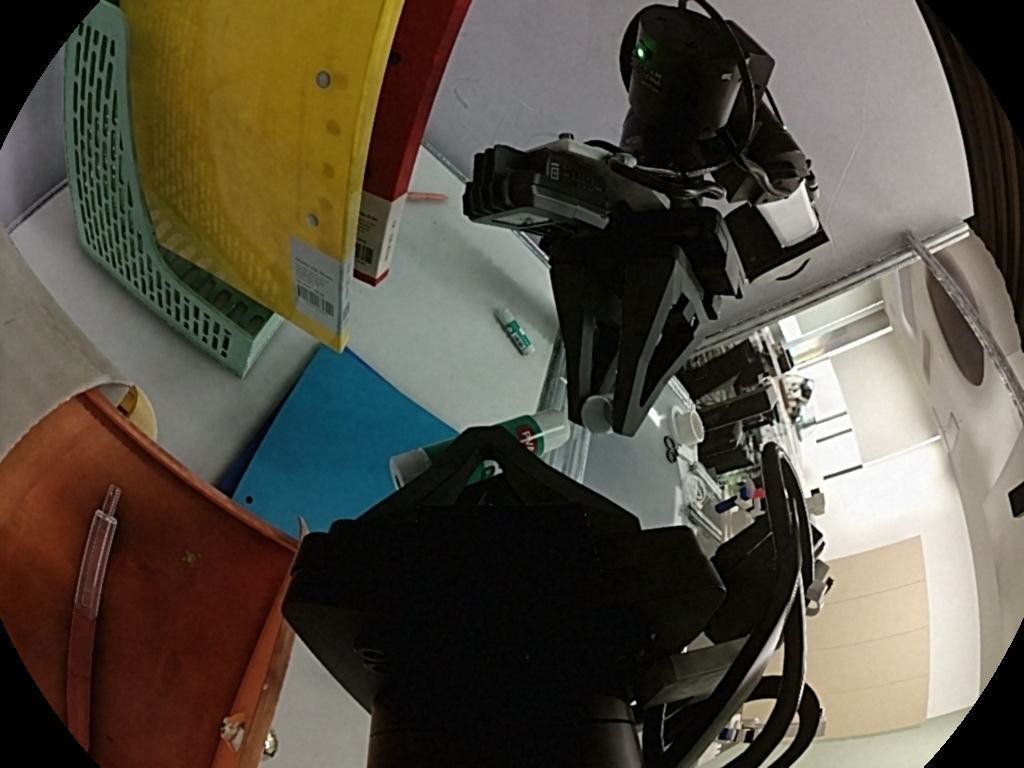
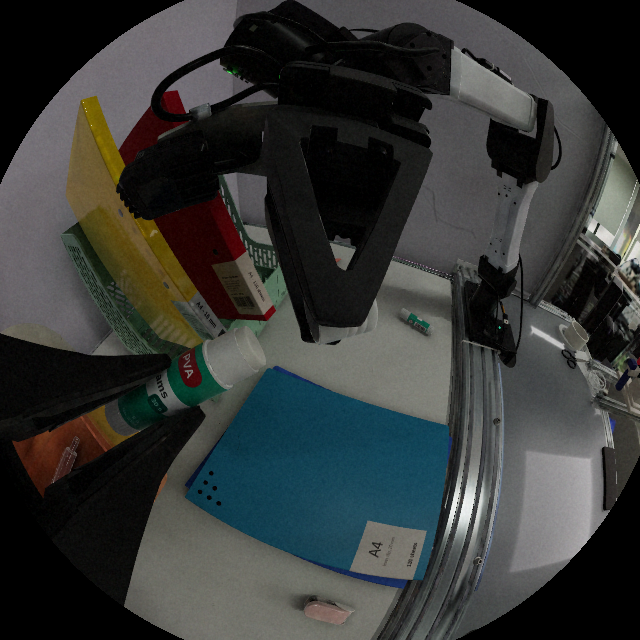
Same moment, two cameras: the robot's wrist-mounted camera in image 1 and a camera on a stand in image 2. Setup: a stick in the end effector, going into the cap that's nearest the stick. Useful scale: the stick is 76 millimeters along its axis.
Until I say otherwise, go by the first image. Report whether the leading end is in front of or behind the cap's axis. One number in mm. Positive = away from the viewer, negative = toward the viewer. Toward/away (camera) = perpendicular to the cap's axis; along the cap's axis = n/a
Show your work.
The first image: leading end at (559, 425), cap at (597, 415)
The second image: leading end at (256, 344), cap at (311, 316)
Let g be the gap along the axis, d the offset away from the first image's camera, and s the offset downward in the first image
s ≈ 0.7 mm
In the first image it looks 17.7 mm out along the axis: 0.56 g + 0.83 d = 17.7
In the second image it looks 20.8 mm out along the axis: 0.98 g + 0.15 d - 0.12 s = 20.8
Solving: g = 20.1 mm, d = 7.7 mm
So: 7.7
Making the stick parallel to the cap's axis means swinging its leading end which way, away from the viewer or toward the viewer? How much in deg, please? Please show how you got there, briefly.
If it were straight, the stick would be seen about 40° from end-on
It's seen about 54° from end-on
Its rear end leans 54 - 40 = 14° away from the viewer, so its leading end points toward the viewer
So: away, 14°
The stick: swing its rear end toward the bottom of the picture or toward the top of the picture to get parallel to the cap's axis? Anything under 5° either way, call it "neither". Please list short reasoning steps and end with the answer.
Leading end at (559, 425)
50 mm back along its center line: (459, 461)
If it were straight, that would be at (471, 444)
The difference has a component of 15.5 px toward the bottom of the picture
At about 2.67 px/mm, that's 15.5 / 2.67 = 5.8 mm
Its rear end leans asin(5.8 / 50) = 7° that way, so its leading end points toward the top of the picture
So: up
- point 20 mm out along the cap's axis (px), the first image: (572, 421)
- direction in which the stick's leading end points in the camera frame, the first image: [0.83, -0.23, 0.51]
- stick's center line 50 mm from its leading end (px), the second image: (154, 398)
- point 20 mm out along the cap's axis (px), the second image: (252, 330)
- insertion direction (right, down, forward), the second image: [0.95, -0.22, 0.22]
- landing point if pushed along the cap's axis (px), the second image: (311, 331)
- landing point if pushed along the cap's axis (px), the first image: (585, 419)
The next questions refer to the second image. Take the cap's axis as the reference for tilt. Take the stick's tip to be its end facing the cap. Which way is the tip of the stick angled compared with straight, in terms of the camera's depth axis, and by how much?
Toward the camera, 8°
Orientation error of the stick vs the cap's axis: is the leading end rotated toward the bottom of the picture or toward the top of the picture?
up
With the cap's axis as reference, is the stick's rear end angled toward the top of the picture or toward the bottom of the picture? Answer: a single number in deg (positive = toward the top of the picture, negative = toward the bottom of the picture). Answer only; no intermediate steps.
-14
